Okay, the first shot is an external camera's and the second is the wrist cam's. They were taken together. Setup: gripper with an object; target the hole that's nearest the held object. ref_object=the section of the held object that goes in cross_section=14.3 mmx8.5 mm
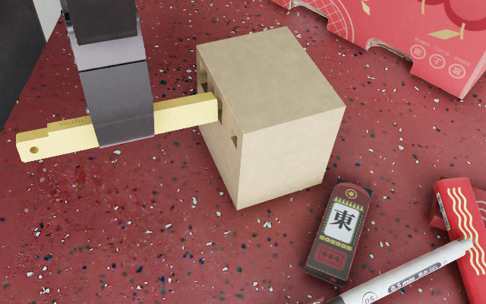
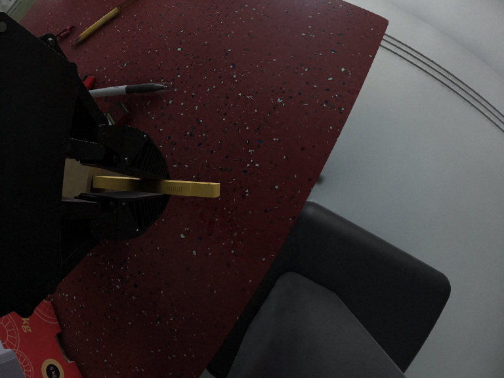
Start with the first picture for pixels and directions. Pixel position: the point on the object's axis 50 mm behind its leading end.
(124, 124)

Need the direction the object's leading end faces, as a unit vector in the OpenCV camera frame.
[0.93, -0.22, 0.30]

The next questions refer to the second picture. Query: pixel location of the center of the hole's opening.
(98, 185)

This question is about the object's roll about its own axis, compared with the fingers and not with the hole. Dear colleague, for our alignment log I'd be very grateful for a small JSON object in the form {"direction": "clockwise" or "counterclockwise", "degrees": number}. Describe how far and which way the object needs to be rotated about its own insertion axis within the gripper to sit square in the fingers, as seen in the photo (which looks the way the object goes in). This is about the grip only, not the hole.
{"direction": "clockwise", "degrees": 6}

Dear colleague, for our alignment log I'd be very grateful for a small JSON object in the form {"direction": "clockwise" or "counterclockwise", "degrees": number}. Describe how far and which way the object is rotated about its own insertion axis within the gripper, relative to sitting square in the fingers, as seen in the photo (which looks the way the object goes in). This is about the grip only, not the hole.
{"direction": "counterclockwise", "degrees": 6}

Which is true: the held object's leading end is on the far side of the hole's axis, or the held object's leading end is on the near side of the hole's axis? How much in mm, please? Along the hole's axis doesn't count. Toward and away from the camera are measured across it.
Near side, 3.6 mm

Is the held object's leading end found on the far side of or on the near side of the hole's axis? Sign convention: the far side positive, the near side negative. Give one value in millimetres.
-3.6

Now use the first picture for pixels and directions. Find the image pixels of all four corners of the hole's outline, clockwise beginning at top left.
(214, 86), (222, 102), (221, 126), (213, 110)

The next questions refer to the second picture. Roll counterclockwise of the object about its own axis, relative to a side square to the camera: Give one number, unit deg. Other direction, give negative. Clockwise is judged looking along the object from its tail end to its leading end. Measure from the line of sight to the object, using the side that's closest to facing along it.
6

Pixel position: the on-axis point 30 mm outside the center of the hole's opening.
(126, 187)

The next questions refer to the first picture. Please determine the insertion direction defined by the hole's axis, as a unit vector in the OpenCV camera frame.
[0.92, -0.26, 0.28]

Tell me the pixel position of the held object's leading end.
(215, 106)

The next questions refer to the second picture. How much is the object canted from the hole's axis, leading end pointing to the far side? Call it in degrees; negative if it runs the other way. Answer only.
2

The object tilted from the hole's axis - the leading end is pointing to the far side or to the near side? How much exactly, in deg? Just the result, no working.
Far side, 2°

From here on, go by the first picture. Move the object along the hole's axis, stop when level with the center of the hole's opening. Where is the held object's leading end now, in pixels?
(219, 105)

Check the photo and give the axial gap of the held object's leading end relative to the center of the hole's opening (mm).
2.8 mm

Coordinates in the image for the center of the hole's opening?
(218, 106)

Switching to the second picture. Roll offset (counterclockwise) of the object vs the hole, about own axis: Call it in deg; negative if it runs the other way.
14

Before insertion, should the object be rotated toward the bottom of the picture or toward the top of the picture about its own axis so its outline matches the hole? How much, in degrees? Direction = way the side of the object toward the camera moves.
Up, 14°

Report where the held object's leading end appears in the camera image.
(98, 181)

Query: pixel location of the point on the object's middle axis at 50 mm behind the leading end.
(148, 185)

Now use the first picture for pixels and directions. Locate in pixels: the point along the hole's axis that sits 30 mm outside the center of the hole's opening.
(166, 119)

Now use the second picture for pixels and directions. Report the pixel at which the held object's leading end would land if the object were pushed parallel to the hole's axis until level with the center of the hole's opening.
(95, 181)

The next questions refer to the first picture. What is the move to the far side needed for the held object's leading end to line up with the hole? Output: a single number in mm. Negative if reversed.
4.8

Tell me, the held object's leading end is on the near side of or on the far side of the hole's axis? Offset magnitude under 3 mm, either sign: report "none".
Near side
